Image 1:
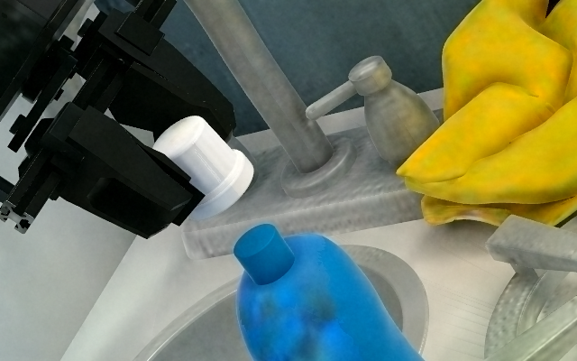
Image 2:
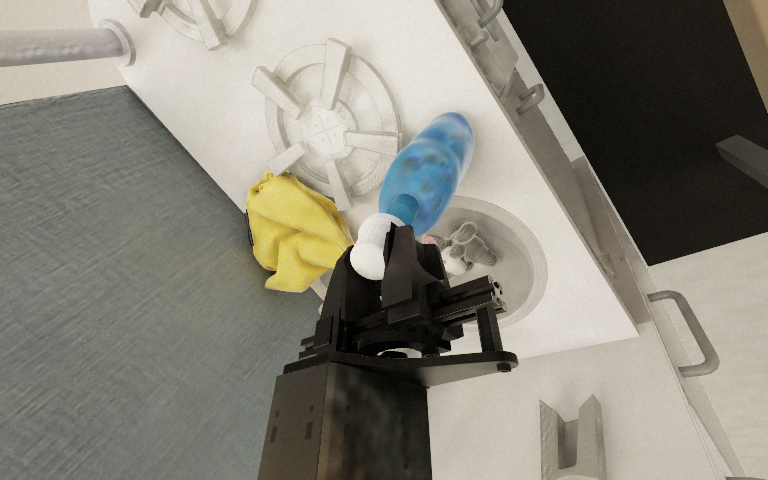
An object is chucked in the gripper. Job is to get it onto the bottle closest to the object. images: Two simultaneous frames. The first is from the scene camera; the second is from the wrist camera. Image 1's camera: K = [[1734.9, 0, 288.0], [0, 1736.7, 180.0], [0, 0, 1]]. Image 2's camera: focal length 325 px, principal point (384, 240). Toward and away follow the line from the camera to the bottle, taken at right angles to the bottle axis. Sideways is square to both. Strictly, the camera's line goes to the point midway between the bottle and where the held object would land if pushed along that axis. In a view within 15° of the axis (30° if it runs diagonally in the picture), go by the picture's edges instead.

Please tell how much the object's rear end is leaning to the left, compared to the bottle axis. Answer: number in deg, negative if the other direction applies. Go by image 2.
-4
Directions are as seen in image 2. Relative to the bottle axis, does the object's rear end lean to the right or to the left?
right
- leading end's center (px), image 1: (220, 191)
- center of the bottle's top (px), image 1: (253, 239)
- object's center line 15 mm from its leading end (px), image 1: (192, 157)
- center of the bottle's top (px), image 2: (399, 216)
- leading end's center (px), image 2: (385, 235)
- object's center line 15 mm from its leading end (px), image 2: (376, 252)
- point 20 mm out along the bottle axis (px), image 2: (386, 234)
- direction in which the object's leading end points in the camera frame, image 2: [0.29, -0.53, 0.80]
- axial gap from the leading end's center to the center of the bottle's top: 20 mm
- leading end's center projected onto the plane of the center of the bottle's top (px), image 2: (398, 216)
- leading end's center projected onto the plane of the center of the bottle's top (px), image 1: (254, 238)
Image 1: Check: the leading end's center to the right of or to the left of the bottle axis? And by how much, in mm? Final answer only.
0 mm
